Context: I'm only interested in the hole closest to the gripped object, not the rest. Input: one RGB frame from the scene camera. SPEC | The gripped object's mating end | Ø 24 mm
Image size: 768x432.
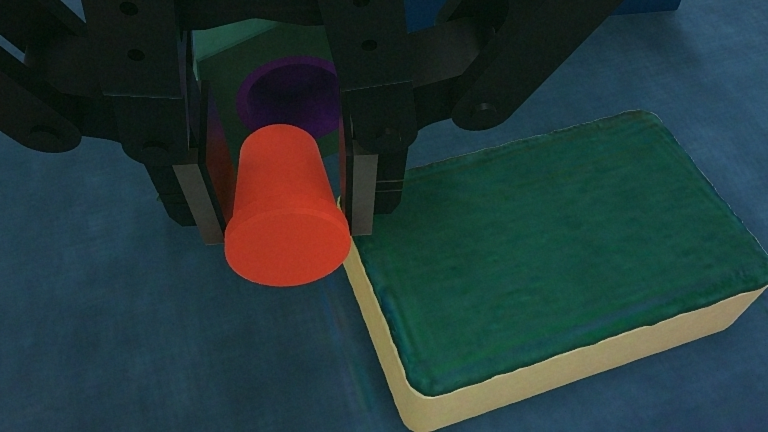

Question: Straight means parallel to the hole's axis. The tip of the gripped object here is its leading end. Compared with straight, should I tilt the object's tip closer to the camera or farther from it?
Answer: Closer to the camera.
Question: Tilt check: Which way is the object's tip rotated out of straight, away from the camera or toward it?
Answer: The tip is rotated 5° away from the camera.
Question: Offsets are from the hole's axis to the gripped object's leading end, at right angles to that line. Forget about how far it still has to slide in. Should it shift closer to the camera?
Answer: Yes
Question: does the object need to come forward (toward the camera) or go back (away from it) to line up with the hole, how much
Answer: forward, 2 mm
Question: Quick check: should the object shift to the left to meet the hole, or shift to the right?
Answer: It should shift to the right.
